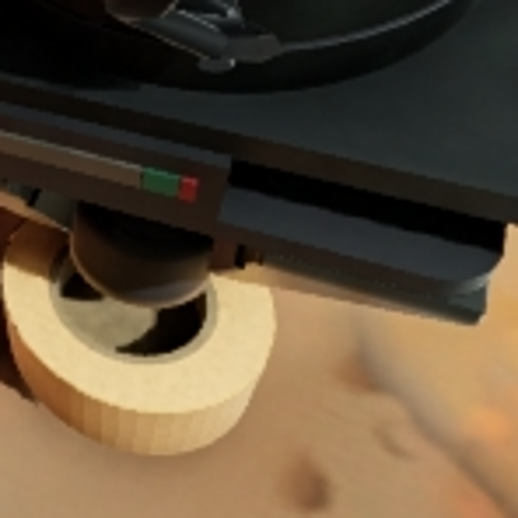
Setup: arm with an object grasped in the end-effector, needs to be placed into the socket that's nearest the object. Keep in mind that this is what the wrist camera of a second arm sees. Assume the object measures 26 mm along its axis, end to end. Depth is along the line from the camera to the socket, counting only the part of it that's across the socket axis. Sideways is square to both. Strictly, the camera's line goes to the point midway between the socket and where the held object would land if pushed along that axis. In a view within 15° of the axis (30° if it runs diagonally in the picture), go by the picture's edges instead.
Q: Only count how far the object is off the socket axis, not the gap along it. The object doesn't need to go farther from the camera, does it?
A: No, it doesn't.
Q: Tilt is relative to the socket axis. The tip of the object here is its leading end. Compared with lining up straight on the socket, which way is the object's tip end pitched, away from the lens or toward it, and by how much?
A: Toward the lens, 8°
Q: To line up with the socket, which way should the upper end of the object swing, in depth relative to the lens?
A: Toward the lens
